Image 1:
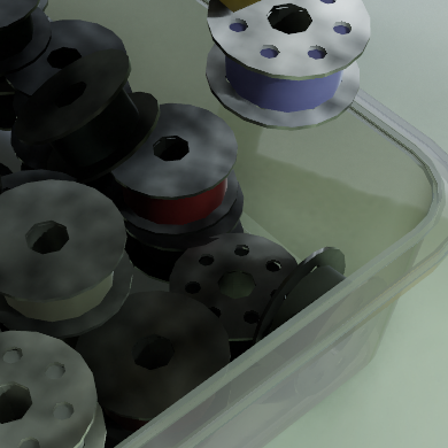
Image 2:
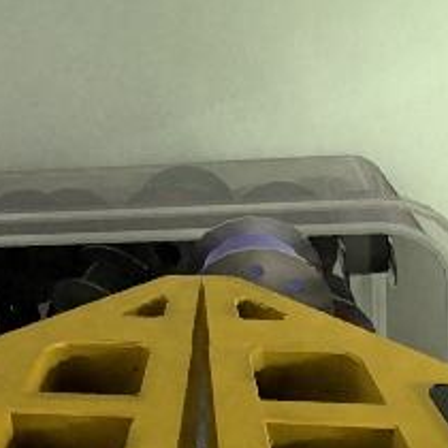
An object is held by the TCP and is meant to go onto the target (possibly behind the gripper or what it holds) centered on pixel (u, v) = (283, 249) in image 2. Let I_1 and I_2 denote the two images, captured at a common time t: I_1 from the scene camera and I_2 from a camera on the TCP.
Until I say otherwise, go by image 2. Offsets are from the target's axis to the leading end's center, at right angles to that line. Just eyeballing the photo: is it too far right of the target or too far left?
It's too far left.

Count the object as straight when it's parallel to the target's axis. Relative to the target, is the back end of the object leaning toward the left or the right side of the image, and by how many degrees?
Toward the right side, 4 degrees

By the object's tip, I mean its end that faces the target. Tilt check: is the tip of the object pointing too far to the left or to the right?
left

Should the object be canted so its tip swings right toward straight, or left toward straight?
Right

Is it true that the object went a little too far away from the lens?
No

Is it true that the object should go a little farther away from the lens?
Yes
